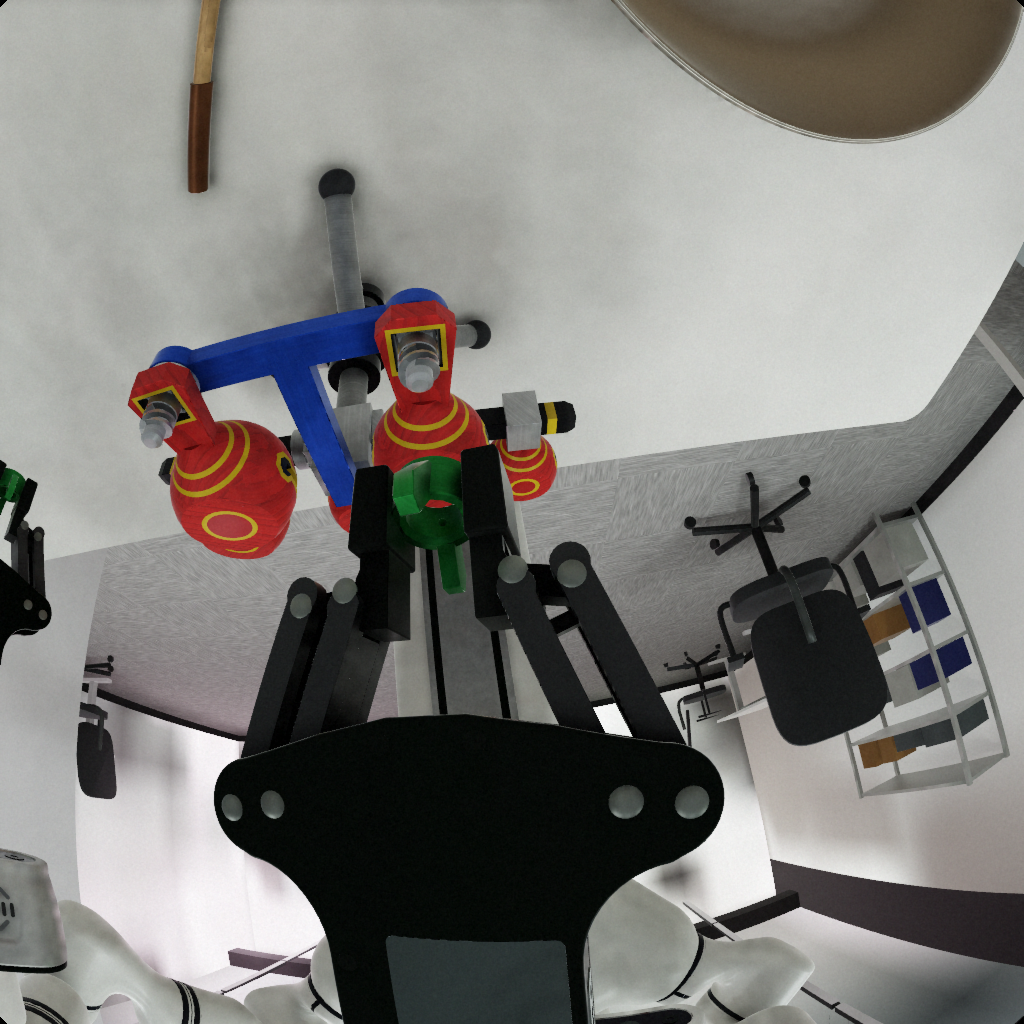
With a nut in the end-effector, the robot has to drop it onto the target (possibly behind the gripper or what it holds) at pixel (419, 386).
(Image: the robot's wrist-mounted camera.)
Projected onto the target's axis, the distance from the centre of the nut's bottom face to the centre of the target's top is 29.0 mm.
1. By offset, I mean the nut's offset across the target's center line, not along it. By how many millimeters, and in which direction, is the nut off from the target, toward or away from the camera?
2 mm away from the camera
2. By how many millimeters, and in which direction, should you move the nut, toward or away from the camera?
2 mm toward the camera
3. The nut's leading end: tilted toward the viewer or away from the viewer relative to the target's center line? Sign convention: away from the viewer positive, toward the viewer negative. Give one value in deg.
9.4
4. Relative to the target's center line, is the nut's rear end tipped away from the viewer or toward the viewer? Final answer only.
Toward
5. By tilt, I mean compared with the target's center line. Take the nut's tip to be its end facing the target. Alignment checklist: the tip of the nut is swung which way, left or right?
right
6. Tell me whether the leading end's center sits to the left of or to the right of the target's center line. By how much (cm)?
Right, 0.3 cm
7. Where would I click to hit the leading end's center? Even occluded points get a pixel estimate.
(436, 485)
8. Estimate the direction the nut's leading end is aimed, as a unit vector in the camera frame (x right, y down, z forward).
[-0.06, -0.74, 0.67]
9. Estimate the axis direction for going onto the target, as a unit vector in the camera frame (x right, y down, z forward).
[-0.15, -0.84, 0.53]
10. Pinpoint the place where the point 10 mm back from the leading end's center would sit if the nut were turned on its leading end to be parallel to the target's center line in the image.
(439, 524)
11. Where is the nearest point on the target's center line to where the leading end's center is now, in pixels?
(423, 479)
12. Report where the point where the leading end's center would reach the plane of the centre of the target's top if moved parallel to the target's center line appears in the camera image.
(430, 393)
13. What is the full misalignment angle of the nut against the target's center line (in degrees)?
10.9 deg
